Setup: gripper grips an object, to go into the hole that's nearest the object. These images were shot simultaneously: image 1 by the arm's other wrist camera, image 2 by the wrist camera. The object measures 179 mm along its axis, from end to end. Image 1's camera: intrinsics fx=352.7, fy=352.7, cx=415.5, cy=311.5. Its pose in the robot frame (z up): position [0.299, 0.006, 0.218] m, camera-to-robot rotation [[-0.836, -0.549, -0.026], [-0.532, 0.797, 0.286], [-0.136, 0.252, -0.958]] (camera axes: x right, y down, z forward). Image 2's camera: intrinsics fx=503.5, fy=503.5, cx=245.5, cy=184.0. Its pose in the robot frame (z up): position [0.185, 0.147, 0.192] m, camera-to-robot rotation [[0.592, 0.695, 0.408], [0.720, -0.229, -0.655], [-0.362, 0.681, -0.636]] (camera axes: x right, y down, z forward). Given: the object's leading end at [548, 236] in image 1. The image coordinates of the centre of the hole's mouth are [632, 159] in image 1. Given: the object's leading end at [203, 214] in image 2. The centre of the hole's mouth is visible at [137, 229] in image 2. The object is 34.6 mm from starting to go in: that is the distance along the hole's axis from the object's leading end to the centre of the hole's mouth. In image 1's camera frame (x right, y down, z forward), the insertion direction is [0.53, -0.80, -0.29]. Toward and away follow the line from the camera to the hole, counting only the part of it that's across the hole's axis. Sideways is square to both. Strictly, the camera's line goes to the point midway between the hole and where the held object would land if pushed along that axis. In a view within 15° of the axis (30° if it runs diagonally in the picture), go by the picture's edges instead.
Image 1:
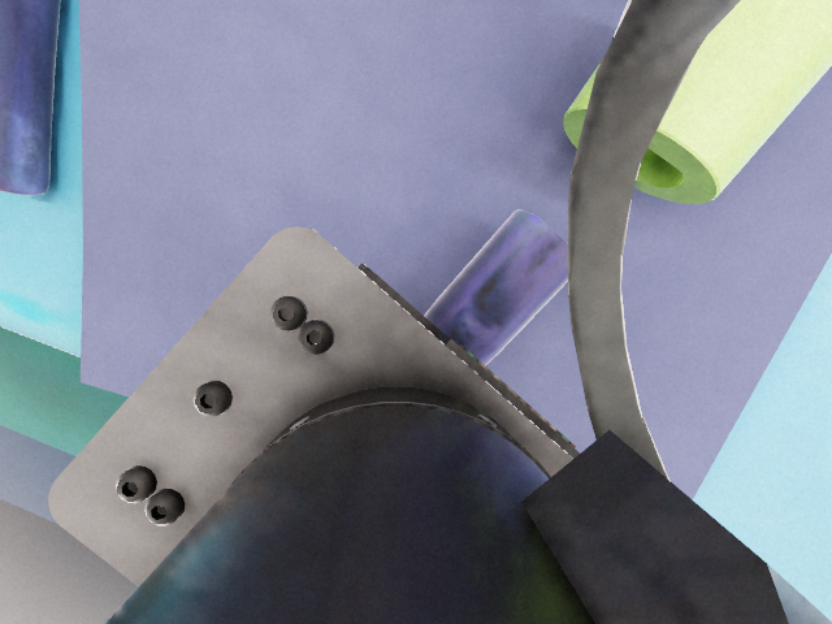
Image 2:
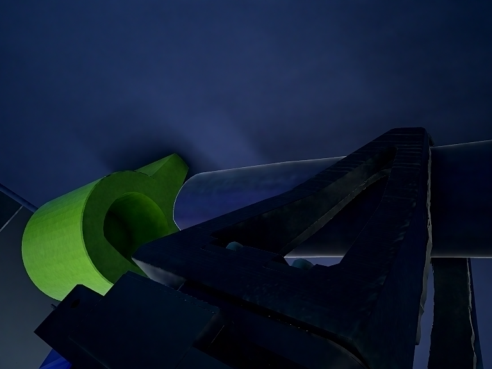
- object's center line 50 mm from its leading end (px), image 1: [461, 331]
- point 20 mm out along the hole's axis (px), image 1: [592, 211]
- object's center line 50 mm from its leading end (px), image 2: [302, 208]
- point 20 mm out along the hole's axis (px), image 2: [165, 221]
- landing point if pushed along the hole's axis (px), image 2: [153, 228]
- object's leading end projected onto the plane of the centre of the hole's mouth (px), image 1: [611, 153]
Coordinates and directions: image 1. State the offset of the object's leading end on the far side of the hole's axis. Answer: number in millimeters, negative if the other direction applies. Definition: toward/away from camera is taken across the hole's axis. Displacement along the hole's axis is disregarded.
+5
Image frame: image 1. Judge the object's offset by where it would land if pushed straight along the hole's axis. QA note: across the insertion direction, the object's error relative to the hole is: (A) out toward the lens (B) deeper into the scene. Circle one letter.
B
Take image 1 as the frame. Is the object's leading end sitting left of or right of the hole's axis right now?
left
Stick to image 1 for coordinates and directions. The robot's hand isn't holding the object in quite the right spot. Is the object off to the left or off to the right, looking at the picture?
It's off to the left.
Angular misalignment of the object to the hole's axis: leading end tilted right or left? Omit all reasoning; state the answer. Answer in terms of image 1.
right
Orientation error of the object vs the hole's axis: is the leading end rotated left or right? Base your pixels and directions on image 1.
right
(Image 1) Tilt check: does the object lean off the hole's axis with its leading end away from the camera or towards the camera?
away
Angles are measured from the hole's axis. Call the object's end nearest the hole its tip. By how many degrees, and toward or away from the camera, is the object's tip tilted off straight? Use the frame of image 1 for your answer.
7 degrees, away from the camera.
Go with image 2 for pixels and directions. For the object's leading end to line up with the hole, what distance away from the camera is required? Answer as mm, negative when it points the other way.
-8
